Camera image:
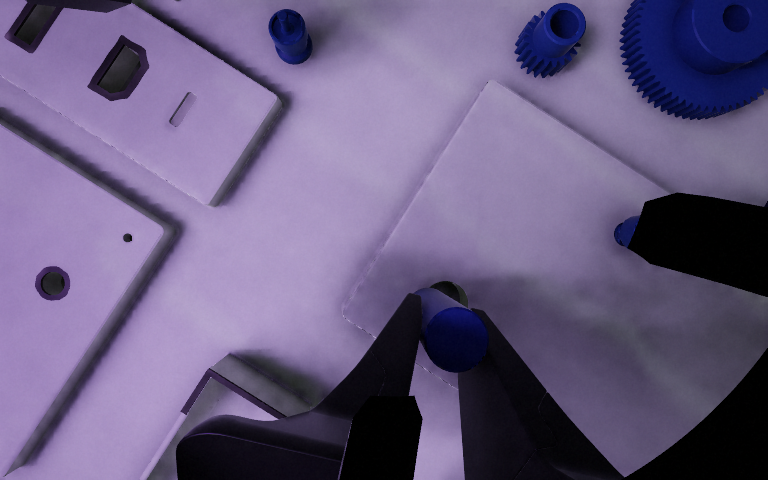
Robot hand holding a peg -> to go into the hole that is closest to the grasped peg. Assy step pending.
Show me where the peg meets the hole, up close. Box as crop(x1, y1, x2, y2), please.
crop(360, 240, 510, 390)
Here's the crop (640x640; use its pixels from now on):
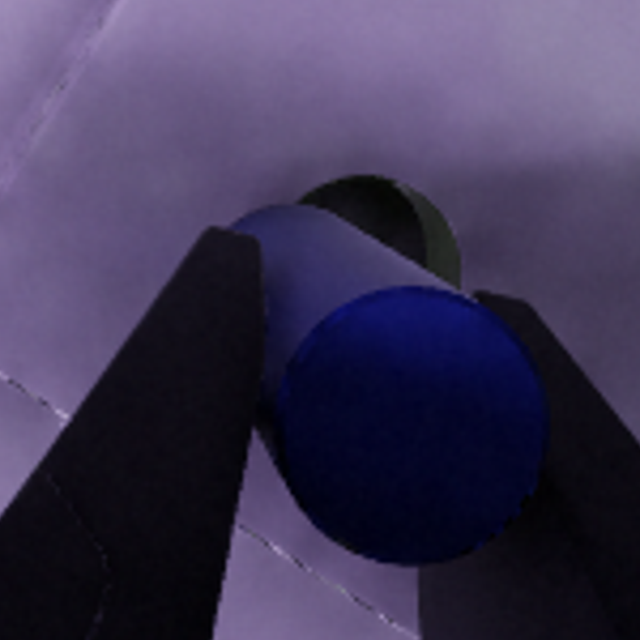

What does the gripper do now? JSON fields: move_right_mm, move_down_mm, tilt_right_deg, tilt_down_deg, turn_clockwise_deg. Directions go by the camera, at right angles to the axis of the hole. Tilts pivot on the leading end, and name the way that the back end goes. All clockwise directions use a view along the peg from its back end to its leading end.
{"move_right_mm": 6.8, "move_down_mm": -1.7, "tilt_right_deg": -1, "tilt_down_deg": 0, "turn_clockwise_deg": 0}
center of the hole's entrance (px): (364, 273)
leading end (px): (288, 296)
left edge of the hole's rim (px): (267, 273)
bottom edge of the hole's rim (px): (364, 371)
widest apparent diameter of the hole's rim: 195 px
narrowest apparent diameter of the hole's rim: 192 px
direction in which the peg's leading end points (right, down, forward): [-0.04, 0.02, 1.00]
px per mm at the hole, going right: 11.5

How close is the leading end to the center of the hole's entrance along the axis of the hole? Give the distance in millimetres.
Unclear when looking along the axis: about 0 to 10 mm. A look from the side would settle it.
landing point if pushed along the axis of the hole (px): (286, 293)
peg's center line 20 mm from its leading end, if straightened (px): (325, 337)
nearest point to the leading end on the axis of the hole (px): (367, 276)
